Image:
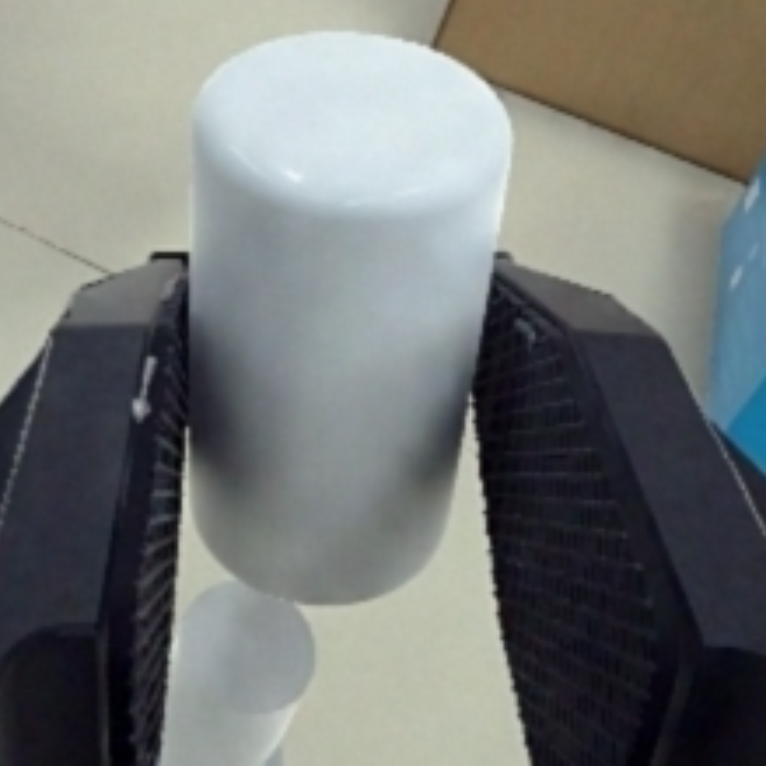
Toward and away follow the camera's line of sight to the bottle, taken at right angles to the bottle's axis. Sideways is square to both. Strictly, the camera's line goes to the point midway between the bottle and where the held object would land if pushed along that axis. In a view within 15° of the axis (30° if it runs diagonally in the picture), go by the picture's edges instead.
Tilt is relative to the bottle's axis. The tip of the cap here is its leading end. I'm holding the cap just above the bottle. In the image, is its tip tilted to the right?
Yes
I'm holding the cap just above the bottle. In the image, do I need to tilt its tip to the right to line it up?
No
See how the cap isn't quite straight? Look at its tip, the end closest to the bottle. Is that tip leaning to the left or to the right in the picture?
Right
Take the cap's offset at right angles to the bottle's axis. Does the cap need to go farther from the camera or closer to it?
Closer to the camera, by 2 mm.
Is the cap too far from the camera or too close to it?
Too far from the camera, by 2 mm.
